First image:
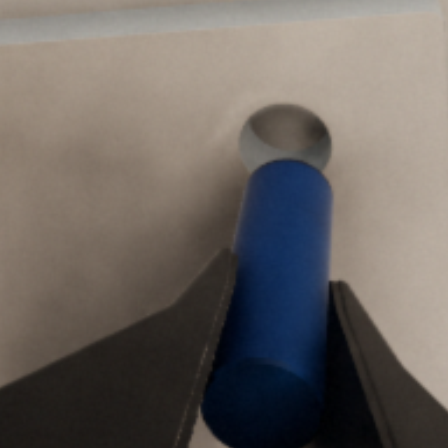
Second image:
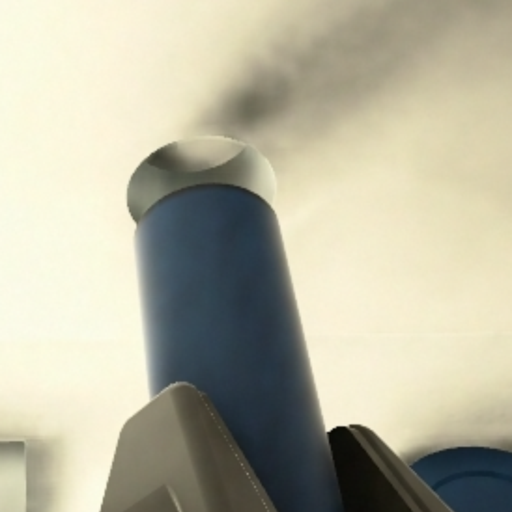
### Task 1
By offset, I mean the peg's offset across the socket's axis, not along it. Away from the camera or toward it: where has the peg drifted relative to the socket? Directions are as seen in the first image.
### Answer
Away from it
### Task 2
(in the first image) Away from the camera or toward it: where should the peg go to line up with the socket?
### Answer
Toward it
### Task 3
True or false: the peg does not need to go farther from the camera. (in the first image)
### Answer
True
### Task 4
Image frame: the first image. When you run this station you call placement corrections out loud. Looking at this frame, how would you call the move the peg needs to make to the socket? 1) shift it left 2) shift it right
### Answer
1
